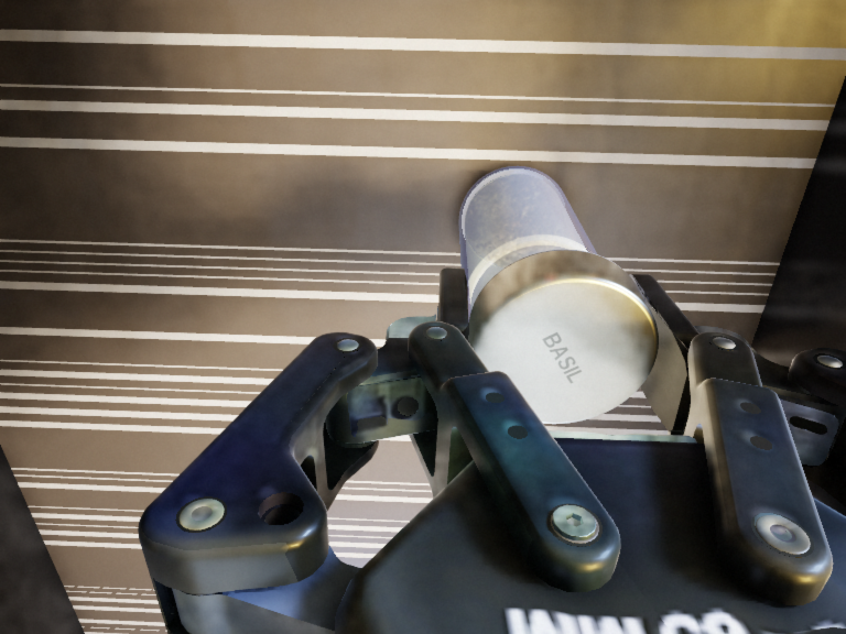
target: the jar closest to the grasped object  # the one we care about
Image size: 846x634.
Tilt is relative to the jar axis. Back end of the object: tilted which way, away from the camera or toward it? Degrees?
Away from the camera, 4°
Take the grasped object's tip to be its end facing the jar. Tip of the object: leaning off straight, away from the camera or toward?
Toward
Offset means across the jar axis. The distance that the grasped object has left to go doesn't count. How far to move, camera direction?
5.5 mm away from the camera.
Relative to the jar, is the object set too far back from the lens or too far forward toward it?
Too far forward toward the lens, 5.5 mm.
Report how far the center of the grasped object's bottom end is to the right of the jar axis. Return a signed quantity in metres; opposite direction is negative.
0.0030
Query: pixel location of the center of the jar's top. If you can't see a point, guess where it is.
(537, 306)
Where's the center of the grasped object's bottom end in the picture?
(554, 325)
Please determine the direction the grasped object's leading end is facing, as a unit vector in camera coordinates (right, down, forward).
[0.02, -0.55, 0.83]
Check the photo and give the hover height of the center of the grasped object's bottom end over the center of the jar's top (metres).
0.0213
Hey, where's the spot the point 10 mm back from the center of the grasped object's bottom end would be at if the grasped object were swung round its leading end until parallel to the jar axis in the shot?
(561, 346)
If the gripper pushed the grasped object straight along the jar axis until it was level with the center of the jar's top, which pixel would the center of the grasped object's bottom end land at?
(542, 288)
